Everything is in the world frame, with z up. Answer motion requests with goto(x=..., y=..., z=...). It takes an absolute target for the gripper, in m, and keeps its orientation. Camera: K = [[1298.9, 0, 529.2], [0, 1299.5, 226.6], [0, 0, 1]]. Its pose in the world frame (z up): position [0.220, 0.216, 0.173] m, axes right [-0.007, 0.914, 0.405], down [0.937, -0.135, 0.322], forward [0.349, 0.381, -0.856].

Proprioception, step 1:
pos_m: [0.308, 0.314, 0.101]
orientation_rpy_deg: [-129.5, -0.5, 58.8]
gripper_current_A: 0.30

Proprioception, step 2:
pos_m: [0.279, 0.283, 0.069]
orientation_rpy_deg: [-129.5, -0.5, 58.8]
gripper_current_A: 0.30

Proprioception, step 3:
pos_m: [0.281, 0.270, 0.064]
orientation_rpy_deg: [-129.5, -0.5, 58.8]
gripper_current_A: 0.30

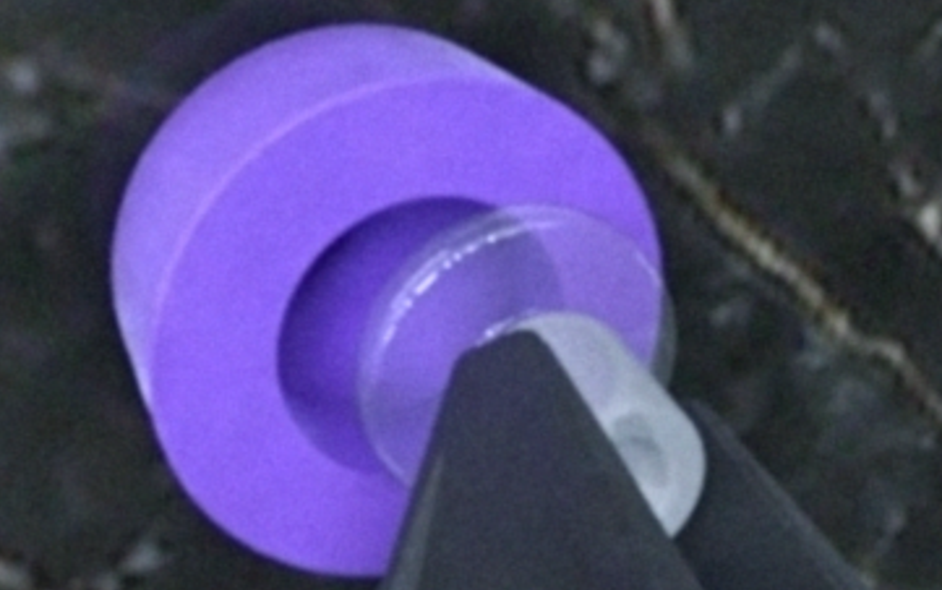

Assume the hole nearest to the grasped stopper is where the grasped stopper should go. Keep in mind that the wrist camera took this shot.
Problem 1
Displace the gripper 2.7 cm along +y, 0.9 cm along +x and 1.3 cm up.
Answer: goto(x=0.290, y=0.297, z=0.077)
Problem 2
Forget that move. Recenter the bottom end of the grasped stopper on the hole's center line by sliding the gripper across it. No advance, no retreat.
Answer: goto(x=0.286, y=0.266, z=0.064)
